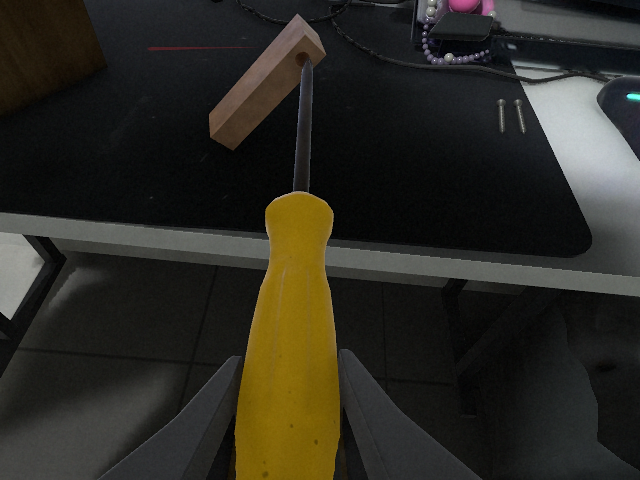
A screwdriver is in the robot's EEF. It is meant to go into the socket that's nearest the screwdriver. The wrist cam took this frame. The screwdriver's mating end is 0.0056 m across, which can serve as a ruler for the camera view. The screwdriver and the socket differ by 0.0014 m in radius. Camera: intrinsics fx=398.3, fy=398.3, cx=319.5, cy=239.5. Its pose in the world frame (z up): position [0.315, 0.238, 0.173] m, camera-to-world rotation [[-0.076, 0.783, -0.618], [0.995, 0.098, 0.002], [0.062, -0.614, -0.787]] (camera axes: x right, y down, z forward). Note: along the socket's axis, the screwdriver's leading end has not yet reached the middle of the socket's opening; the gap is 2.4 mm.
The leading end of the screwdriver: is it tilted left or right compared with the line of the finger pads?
right
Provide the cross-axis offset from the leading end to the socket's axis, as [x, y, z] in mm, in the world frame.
[0.7, -2.5, -1.9]
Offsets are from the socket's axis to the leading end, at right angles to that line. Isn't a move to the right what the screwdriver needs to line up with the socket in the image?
No
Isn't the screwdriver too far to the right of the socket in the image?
Yes
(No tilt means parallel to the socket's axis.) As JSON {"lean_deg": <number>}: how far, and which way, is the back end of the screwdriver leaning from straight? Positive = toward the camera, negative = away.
{"lean_deg": 4}
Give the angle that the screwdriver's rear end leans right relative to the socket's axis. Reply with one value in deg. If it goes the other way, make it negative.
-11
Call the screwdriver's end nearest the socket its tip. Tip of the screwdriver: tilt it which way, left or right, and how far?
11° to the left
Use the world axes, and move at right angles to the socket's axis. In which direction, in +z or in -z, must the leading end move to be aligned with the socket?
-z
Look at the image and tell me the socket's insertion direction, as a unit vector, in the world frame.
[-0.96, -0.27, 0.00]
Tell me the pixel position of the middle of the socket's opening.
[302, 59]
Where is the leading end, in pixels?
[308, 57]
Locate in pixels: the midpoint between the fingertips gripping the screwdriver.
[290, 370]
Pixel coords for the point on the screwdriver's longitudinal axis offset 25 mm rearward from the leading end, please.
[306, 83]
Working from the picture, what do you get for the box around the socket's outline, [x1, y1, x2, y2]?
[294, 51, 310, 66]
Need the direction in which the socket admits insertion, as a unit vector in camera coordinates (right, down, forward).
[-0.20, -0.78, 0.59]
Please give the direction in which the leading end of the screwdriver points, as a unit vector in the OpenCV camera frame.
[0.01, -0.79, 0.61]
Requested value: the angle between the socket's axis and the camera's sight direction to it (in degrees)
30
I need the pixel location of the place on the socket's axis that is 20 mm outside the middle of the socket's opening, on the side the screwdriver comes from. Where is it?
[309, 79]
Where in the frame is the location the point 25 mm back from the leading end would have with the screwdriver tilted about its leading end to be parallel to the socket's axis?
[317, 83]
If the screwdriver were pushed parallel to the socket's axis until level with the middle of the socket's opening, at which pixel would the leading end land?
[307, 55]
